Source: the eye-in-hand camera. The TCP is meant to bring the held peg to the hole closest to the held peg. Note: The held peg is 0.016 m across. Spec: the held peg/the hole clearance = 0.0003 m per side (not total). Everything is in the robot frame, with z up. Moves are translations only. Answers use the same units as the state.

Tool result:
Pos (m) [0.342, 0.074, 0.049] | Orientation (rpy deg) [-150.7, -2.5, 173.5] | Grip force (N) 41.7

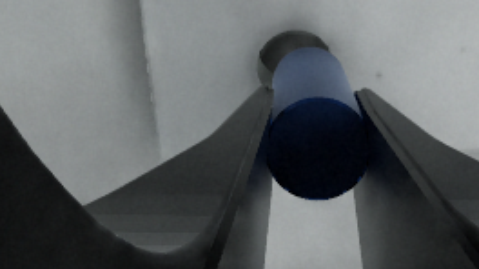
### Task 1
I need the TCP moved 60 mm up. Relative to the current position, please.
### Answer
[0.000, 0.000, 0.060]
